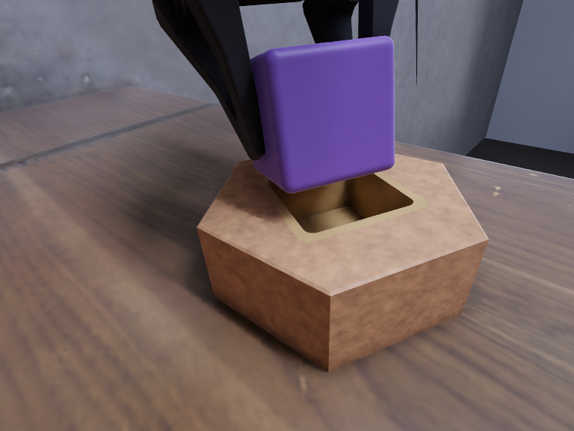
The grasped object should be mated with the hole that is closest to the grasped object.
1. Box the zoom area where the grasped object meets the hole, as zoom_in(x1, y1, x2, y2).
zoom_in(150, 0, 490, 340)
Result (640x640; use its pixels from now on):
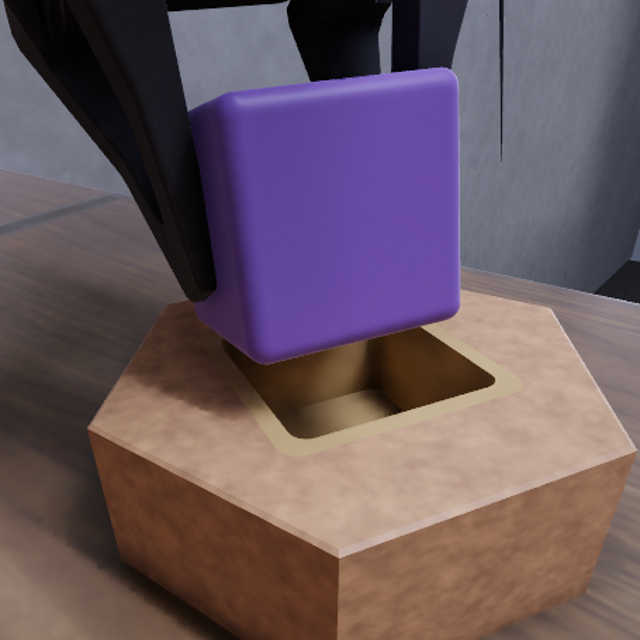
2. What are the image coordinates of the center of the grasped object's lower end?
[317, 321]
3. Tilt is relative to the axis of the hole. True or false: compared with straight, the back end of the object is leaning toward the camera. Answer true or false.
false
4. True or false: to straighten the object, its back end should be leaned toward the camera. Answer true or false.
true
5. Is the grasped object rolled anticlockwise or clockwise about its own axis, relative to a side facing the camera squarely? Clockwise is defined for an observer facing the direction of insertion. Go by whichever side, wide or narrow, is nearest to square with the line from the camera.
anticlockwise
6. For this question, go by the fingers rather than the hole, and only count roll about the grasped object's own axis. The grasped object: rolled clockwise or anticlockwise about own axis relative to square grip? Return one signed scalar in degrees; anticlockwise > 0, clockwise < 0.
1
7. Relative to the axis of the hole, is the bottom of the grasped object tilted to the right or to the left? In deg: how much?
right, 6°
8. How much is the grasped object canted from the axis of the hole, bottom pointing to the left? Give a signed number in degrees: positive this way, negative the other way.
-6
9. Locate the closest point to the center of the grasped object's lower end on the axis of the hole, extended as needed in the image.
[348, 323]
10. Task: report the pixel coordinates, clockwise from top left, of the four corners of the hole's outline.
[215, 339], [381, 300], [503, 382], [296, 443]
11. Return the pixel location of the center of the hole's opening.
[347, 359]
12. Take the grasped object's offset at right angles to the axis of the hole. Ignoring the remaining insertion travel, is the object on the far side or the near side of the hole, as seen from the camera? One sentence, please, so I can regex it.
It is on the far side.
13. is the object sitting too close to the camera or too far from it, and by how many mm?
too far from the camera, 1.0 mm
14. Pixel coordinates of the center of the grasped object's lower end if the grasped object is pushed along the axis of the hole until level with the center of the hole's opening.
[317, 356]
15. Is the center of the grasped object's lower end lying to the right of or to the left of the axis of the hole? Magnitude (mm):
left, 6.3 mm
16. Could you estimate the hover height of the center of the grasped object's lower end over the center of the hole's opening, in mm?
8.1 mm
